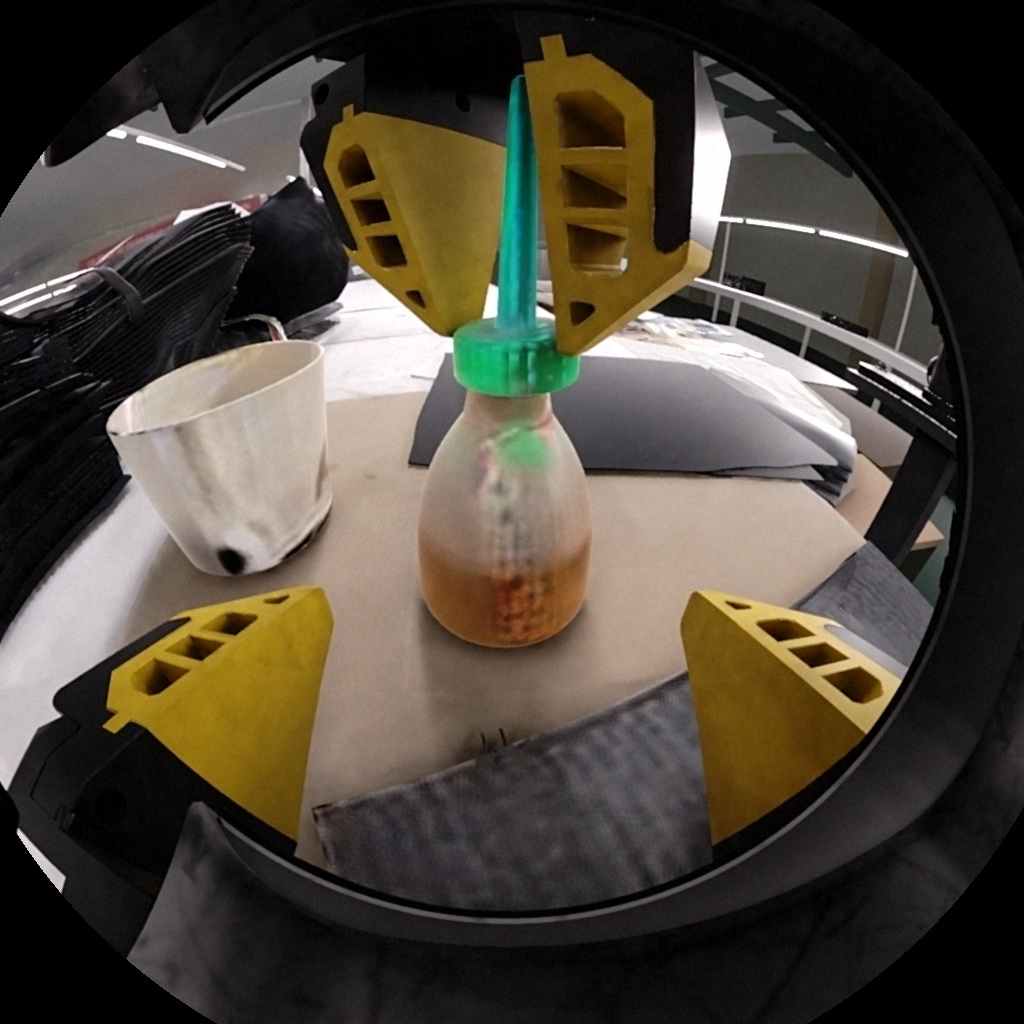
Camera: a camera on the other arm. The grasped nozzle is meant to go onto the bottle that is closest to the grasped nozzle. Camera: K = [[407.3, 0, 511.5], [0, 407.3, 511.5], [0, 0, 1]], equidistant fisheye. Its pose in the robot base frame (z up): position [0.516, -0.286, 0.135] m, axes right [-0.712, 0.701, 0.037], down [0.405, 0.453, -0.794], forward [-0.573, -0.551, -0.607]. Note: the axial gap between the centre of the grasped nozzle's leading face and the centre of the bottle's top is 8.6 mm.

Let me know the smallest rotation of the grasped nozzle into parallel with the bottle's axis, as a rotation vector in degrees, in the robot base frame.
[0, -4, 0]

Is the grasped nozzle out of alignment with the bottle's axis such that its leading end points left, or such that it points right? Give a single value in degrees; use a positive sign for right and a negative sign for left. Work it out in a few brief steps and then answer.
Leading end at (516, 373)
50 mm back along its center line: (513, 177)
If it were straight, that would be at (525, 179)
The difference has a component of 11.6 px left
At about 4.46 px/mm, that's 11.6 / 4.46 = 2.6 mm
Its upper end leans asin(2.6 / 50) = 3° that way, so its leading end points right
Final answer: 3

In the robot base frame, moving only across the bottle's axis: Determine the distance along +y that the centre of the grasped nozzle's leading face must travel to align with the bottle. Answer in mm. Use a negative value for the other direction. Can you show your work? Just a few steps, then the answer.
Move right ≈ -2.0 mm, along [-0.70, 0.71, 0.00]
Move farther from the camera ≈ 14.7 mm, along [-0.71, -0.70, 0.00]
y: -2.0 × 0.71 + 14.7 × -0.7 = -11.7 mm
Final answer: -11.7

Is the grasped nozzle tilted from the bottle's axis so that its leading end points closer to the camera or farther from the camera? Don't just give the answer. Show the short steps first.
Leading end at (516, 373)
50 mm back along its center line: (513, 177)
If it were straight, that would be at (525, 179)
The difference has a component of 1.9 px closer to the camera
At about 0.66 px/mm, that's 1.9 / 0.66 = 2.9 mm
Its upper end leans asin(2.9 / 50) = 3° that way, so its leading end points farther from the camera
Final answer: Farther

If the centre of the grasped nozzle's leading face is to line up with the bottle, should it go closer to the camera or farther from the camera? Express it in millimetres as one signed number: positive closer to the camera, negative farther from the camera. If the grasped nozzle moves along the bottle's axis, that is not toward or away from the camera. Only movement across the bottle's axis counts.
-14.7

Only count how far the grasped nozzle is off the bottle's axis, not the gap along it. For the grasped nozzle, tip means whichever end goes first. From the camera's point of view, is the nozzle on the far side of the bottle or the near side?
The near side

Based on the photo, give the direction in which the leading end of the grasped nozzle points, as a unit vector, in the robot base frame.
[-0.08, 0.00, -1.00]

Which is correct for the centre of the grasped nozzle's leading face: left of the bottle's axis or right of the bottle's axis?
Right

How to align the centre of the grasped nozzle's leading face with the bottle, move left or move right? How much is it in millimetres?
Left, 2.0 mm

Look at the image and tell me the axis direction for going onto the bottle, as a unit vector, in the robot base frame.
[0.00, 0.00, -1.00]
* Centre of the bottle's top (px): (508, 385)
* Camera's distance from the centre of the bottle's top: 12.4 cm
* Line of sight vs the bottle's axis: 70 degrees
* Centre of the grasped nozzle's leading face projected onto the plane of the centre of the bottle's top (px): (515, 403)
